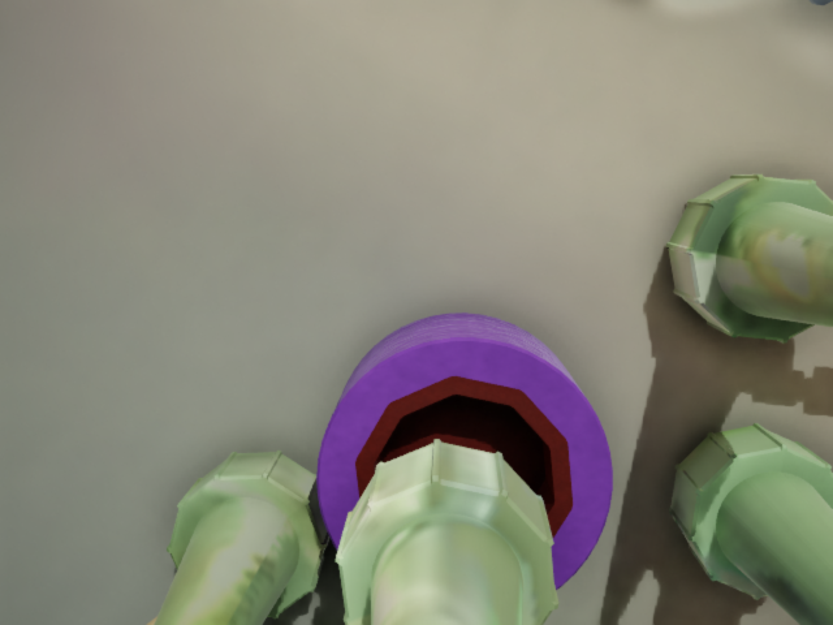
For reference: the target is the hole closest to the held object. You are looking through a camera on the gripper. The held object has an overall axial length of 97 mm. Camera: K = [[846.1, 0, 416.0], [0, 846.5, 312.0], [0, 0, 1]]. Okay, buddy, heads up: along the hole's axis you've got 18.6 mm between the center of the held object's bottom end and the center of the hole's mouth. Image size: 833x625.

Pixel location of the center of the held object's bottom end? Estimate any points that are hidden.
(447, 534)
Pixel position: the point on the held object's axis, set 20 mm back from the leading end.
(447, 601)
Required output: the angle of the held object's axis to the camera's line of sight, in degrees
26.1°
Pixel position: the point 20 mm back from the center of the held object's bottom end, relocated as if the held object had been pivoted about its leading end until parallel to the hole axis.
(449, 594)
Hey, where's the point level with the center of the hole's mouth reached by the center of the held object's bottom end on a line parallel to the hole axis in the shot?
(446, 492)
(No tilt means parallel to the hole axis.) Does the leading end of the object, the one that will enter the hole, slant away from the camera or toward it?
toward
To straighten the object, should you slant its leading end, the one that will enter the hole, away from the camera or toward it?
away
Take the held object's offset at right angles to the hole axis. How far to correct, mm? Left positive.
-3.3 mm
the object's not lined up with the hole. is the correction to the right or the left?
to the right
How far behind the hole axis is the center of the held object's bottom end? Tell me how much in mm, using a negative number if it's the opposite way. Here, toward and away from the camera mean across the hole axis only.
1.3
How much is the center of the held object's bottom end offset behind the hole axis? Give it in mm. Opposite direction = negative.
1.3
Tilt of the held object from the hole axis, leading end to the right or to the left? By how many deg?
right, 1.0°
